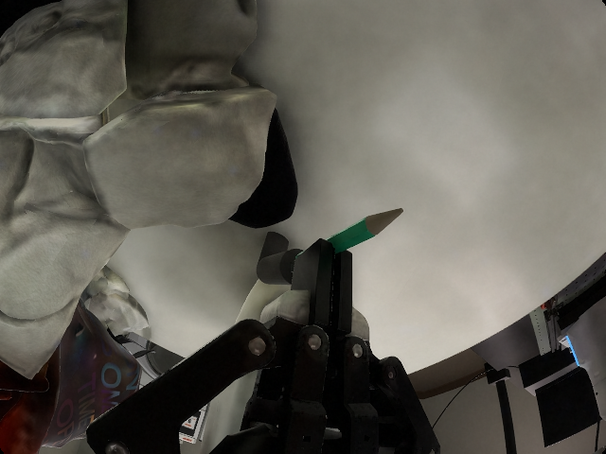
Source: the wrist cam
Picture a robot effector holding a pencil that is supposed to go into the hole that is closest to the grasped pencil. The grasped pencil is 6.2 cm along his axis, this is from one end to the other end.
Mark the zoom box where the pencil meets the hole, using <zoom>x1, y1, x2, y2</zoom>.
<zoom>250, 210, 350, 310</zoom>
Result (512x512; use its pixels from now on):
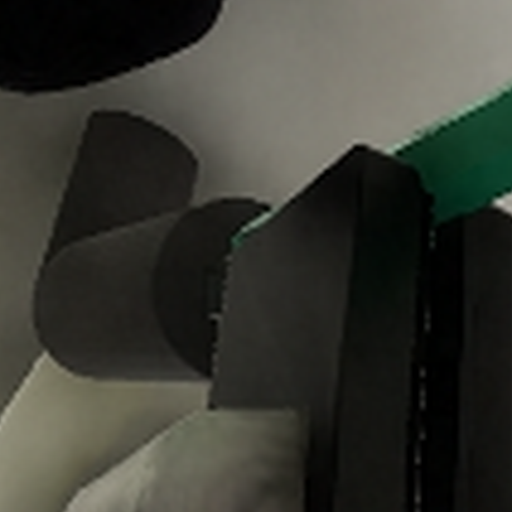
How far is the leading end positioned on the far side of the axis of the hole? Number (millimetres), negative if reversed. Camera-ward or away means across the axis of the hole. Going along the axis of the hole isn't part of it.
-1
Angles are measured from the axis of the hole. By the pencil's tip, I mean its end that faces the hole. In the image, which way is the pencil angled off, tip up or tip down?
Tip down
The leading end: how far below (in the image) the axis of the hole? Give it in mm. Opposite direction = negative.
-3
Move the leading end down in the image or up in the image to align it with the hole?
down
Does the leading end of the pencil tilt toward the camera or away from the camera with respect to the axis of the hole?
toward
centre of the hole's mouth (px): (242, 290)
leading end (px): (265, 258)
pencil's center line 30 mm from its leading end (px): (464, 160)
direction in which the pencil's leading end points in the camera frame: [-0.54, 0.36, 0.76]
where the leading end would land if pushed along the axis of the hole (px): (233, 264)
